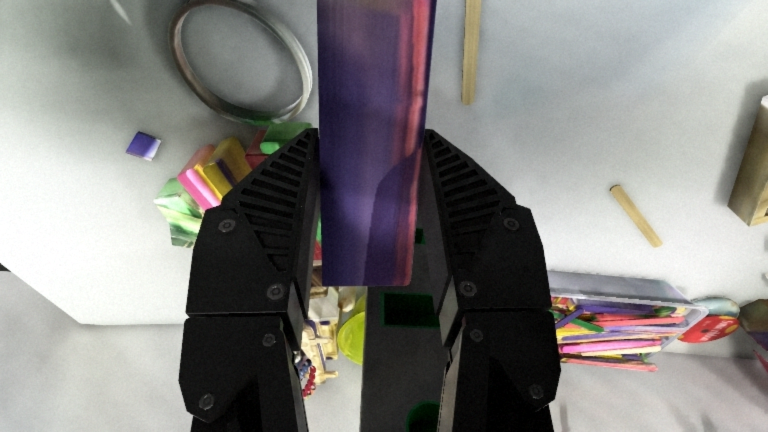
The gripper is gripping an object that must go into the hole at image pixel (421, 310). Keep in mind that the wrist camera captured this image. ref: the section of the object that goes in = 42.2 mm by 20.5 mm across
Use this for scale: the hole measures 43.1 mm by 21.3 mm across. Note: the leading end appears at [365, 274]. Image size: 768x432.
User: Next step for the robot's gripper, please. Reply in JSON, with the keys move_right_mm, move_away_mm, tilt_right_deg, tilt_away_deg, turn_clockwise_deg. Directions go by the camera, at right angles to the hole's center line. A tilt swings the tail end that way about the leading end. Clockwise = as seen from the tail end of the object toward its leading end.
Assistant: {"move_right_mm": 32.3, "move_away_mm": 11.5, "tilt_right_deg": 2, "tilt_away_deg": -7, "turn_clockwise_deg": 5}
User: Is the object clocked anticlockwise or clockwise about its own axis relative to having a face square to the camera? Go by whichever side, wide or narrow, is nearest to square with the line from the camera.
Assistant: Anticlockwise
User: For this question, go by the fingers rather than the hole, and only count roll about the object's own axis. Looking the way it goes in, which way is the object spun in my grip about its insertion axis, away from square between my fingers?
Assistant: Counterclockwise
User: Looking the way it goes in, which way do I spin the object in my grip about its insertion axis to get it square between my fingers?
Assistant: Clockwise
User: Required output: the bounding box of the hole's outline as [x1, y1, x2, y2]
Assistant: [384, 293, 460, 328]
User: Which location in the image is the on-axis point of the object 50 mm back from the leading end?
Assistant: [369, 186]
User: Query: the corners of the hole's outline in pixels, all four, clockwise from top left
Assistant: [384, 293], [455, 296], [460, 328], [384, 324]
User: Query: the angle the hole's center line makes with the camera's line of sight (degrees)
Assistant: 36.3°
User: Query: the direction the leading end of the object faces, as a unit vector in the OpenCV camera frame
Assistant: [-0.06, 0.83, 0.55]
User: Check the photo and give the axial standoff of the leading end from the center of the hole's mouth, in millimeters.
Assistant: 36.2 mm
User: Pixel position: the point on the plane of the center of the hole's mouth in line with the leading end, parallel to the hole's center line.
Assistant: [362, 316]
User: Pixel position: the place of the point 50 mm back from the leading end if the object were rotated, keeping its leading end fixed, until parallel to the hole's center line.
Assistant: [371, 194]
